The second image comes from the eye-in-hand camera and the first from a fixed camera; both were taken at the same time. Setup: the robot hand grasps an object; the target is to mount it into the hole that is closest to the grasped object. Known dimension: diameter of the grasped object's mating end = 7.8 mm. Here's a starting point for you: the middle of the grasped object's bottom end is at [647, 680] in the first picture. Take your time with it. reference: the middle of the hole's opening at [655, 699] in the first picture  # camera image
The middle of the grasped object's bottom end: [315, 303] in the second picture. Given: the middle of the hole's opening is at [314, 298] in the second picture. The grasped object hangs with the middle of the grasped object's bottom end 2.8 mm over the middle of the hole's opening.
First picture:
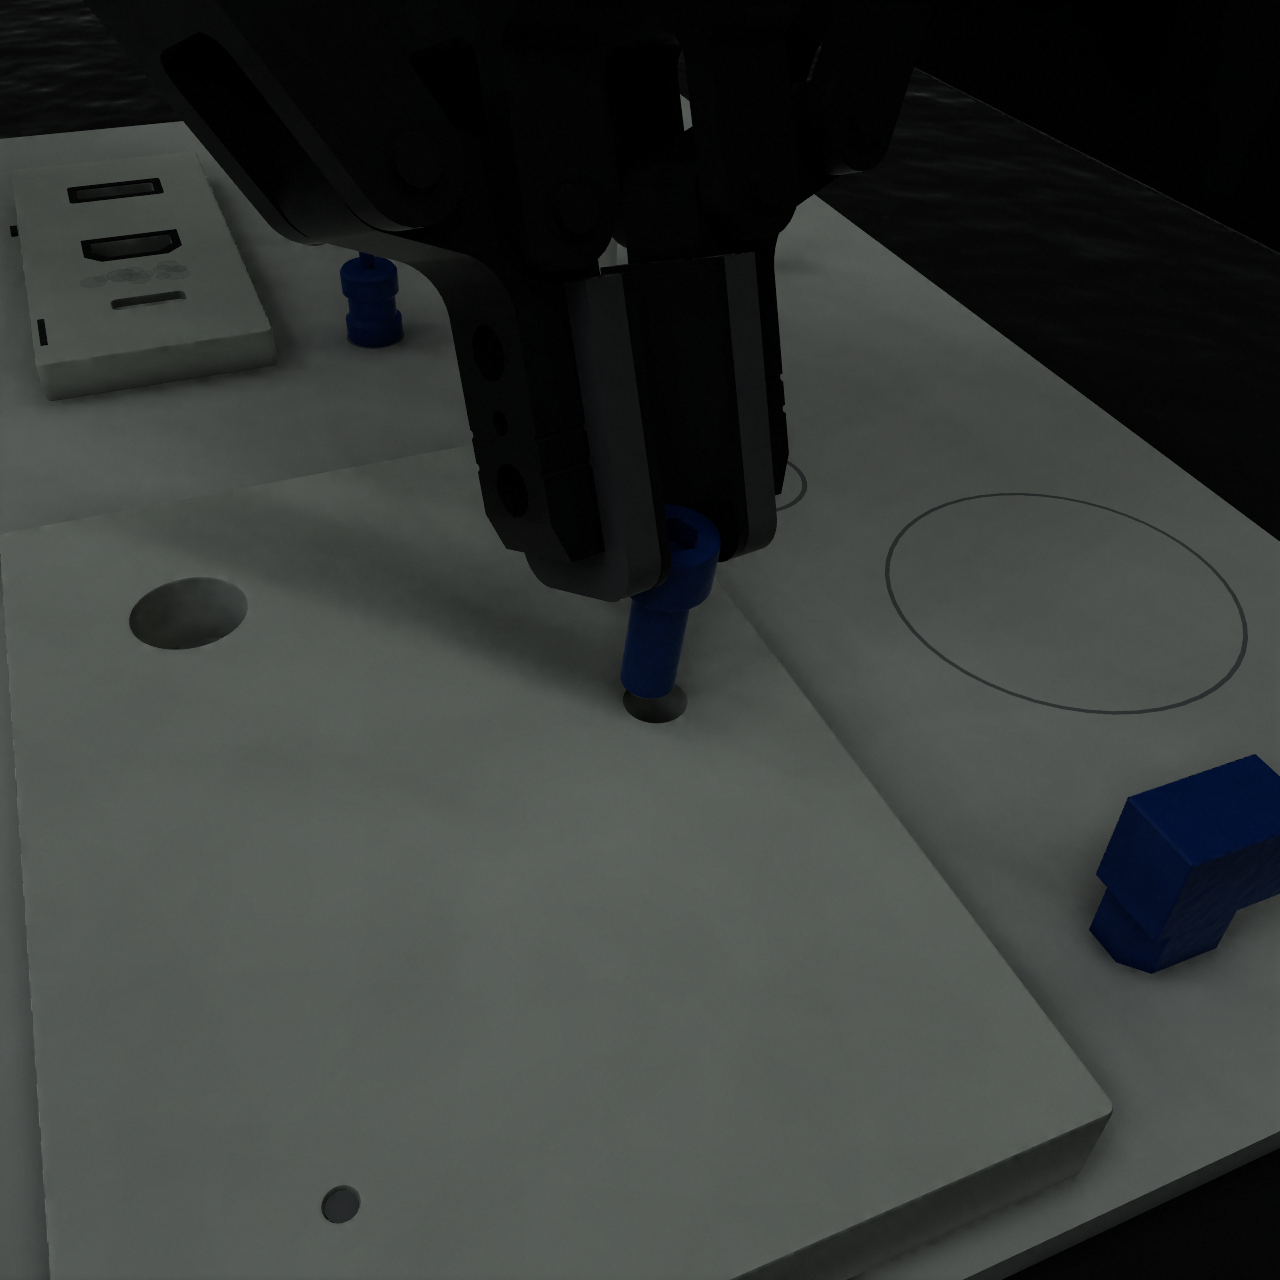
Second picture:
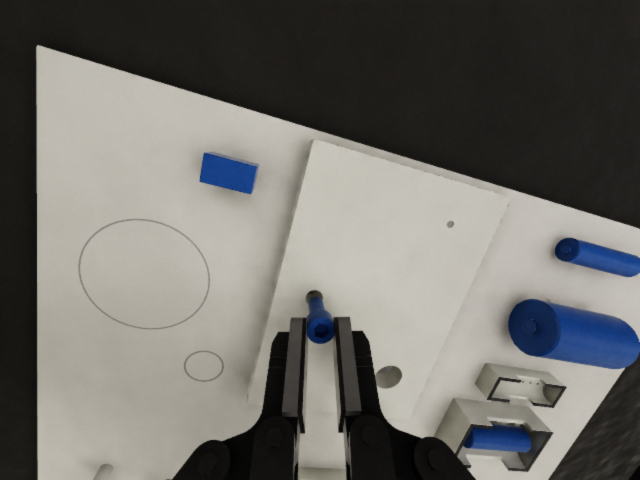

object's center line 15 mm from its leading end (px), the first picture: [661, 602]
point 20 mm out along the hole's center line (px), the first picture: [661, 588]
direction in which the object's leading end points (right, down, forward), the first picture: [-0.12, 0.71, 0.69]
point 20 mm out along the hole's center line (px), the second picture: [319, 320]
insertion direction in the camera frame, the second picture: [-0.13, -0.31, 0.94]
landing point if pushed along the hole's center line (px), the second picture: [314, 300]
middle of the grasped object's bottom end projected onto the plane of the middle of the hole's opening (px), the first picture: [646, 695]
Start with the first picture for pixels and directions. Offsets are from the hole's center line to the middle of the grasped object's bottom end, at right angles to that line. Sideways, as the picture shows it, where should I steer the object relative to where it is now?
Further right
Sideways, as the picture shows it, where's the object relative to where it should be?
Too far left
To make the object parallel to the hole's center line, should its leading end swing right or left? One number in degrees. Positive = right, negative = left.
5.0
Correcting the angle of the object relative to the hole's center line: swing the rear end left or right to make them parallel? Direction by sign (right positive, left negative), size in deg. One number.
-5.0
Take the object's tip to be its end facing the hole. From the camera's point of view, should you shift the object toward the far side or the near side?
The near side
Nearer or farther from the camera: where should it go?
nearer
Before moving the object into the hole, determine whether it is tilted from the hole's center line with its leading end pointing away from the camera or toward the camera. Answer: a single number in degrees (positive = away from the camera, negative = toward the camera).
3.6
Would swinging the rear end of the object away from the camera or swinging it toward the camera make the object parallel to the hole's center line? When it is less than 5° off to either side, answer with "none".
none
